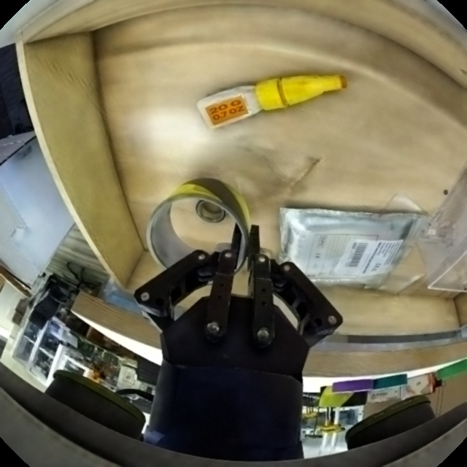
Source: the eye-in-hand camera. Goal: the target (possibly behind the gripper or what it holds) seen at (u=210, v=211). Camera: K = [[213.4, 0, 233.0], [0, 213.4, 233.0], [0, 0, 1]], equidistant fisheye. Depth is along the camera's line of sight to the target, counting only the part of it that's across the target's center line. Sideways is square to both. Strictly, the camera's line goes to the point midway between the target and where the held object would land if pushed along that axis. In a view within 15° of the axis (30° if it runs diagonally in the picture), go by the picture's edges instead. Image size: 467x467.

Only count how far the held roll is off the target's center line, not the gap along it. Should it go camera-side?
No.
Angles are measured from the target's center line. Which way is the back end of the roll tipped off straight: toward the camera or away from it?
The back end is tipped toward the camera.
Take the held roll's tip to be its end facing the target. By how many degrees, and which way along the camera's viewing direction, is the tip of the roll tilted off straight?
21° away from the camera
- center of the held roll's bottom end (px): [206, 219]
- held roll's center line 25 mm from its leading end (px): [201, 230]
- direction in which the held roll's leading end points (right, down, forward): [0.07, -0.46, 0.89]
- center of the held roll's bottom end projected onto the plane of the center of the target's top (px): [211, 206]
